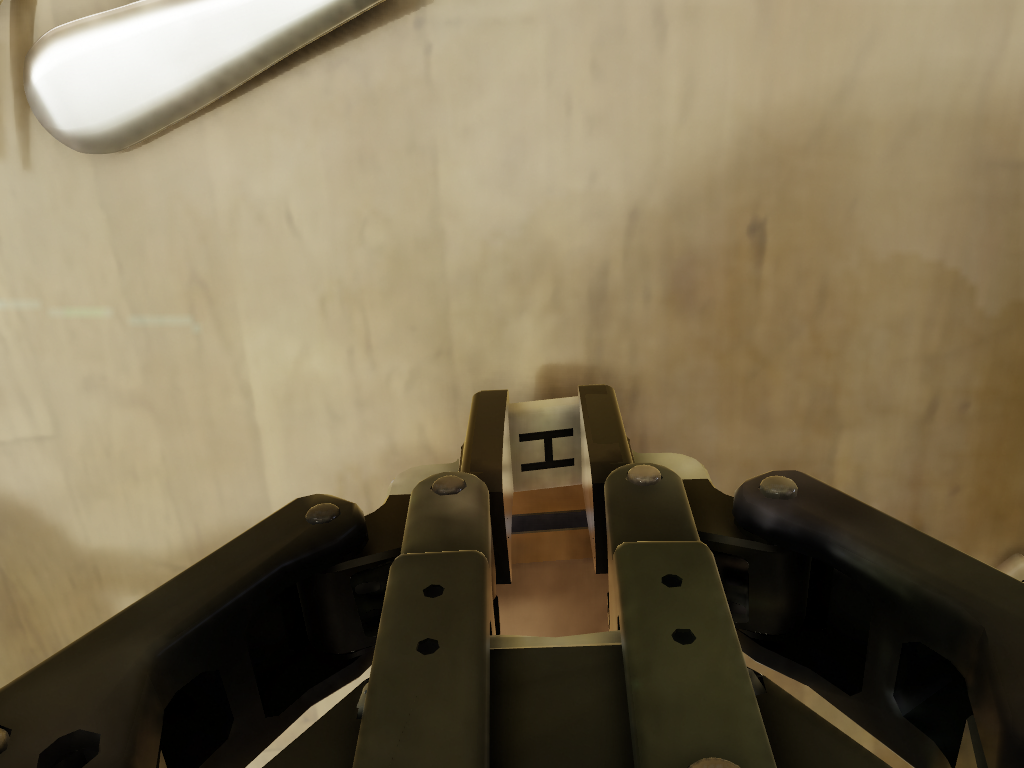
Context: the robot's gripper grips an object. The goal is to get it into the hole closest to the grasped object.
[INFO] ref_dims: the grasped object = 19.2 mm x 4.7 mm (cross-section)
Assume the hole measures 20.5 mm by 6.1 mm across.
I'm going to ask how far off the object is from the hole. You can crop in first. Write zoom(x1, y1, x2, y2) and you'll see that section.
zoom(430, 370, 630, 570)
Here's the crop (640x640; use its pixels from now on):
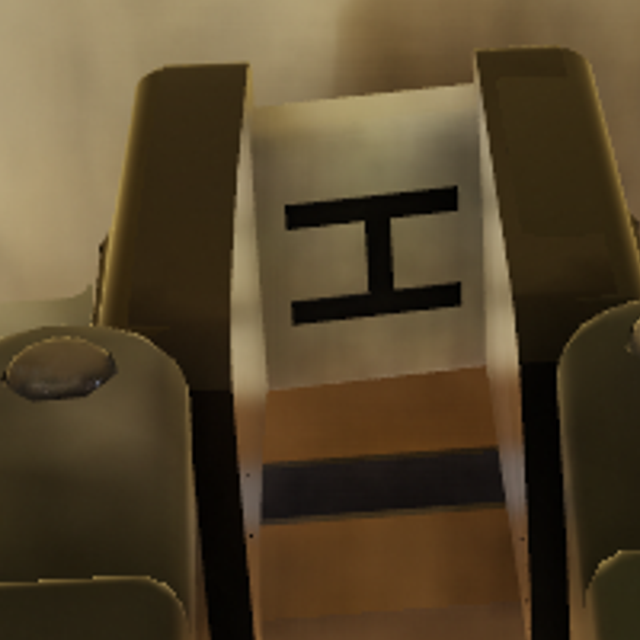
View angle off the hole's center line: 56°

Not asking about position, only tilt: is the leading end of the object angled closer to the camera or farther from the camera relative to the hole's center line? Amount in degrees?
1° farther
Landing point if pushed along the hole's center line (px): [378, 477]

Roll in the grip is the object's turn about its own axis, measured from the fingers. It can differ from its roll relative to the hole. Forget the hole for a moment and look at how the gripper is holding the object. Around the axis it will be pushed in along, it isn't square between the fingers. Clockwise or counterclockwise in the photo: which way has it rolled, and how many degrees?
counterclockwise, 8 degrees

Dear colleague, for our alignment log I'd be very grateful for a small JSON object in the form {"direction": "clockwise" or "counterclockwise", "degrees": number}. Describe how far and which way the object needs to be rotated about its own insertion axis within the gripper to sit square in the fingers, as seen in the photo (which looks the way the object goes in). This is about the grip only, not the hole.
{"direction": "clockwise", "degrees": 8}
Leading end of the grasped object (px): [373, 367]
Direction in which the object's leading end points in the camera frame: [0.06, 0.91, 0.42]

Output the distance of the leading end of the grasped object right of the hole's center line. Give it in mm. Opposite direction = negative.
0

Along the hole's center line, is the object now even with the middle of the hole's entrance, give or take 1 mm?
No
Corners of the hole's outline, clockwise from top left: [233, 471], [529, 449], [542, 498], [235, 521]
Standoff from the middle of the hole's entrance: 9 mm
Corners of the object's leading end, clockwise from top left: [228, 365], [505, 332], [520, 369], [235, 402]
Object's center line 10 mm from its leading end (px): [366, 235]
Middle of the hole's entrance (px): [385, 484]

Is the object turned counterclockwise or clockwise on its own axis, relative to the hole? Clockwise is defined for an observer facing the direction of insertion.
Counterclockwise

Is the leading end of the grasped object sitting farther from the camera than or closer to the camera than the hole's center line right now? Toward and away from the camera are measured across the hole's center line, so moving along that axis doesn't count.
Farther

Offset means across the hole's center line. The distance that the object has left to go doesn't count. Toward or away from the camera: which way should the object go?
Toward the camera
